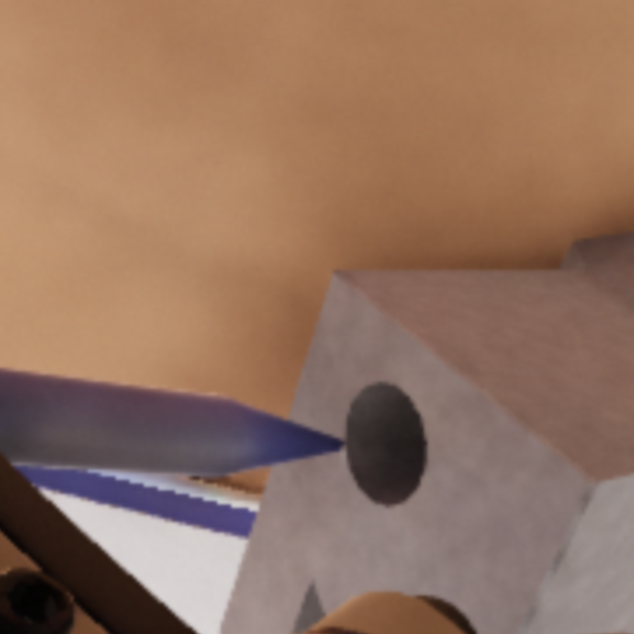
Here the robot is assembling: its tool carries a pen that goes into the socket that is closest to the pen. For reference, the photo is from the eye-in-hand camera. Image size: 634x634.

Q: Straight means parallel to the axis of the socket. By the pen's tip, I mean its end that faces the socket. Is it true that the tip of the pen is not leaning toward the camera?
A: No

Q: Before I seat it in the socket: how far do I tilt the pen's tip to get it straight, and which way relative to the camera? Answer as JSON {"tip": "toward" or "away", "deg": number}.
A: {"tip": "away", "deg": 4}

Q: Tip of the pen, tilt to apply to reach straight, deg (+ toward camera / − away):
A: -4°

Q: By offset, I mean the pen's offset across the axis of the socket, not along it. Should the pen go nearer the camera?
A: Yes

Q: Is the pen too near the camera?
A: No

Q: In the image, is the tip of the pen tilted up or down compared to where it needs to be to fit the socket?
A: down

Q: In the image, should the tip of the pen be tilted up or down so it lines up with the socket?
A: up
